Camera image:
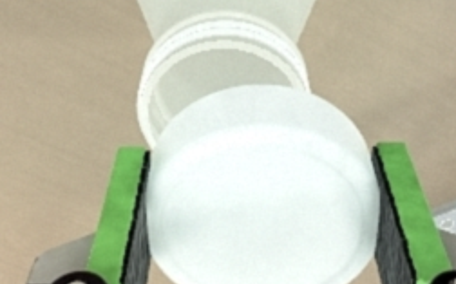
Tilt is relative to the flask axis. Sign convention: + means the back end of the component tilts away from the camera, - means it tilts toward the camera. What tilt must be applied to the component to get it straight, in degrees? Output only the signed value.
-1.8

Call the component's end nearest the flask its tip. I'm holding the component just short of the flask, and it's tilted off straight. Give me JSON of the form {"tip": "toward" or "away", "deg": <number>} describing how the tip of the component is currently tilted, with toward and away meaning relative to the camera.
{"tip": "toward", "deg": 1.8}

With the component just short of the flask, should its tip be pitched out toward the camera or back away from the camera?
Back away from the camera

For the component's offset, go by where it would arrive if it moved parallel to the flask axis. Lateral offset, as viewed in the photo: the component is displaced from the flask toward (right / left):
Right

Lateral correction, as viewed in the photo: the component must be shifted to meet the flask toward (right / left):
Left

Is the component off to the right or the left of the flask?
It's off to the right.

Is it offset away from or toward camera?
Away

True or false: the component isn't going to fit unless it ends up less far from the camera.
True

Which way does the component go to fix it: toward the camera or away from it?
Toward the camera, 5.7 mm.
